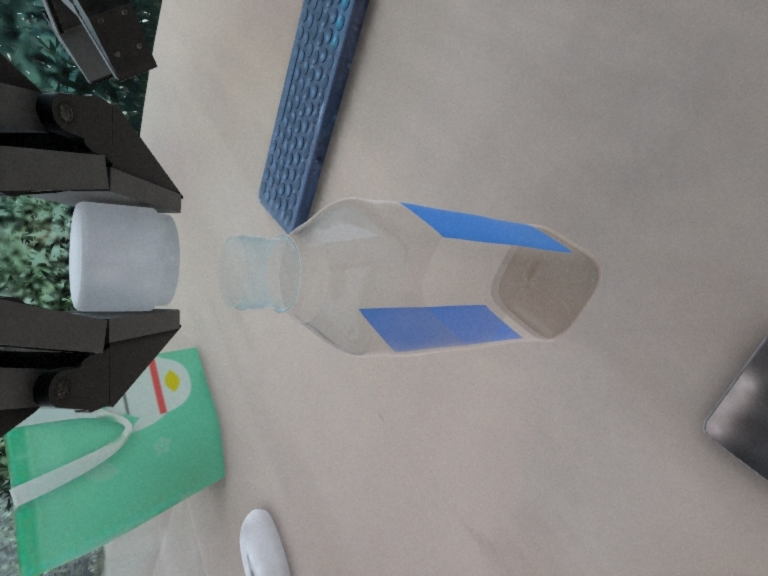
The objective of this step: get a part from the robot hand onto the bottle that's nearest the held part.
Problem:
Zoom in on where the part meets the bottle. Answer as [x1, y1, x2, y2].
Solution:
[0, 100, 310, 410]
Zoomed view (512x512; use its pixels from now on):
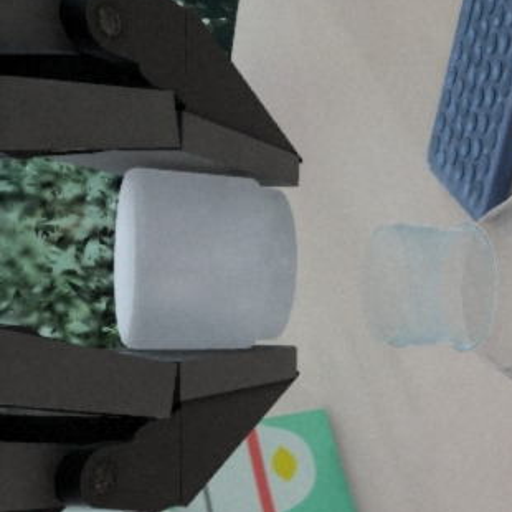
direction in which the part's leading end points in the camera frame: [0.77, 0.01, 0.64]
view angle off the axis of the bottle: 68°
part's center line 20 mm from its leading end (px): (154, 259)

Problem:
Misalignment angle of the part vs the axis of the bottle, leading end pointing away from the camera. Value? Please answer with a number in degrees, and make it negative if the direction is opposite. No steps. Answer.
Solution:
0

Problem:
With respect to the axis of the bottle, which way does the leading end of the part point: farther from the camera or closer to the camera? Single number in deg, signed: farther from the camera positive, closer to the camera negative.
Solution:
0

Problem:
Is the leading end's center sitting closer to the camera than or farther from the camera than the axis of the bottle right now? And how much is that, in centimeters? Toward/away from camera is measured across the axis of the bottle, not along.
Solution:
farther, 0.2 cm
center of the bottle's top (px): (392, 285)
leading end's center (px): (275, 264)
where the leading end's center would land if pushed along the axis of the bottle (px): (389, 269)

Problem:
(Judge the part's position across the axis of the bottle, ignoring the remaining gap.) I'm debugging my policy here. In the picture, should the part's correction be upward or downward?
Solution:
Downward

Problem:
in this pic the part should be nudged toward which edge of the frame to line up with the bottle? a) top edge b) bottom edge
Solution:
b
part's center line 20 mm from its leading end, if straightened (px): (154, 259)
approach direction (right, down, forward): [0.77, 0.00, 0.64]
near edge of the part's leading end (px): (297, 264)
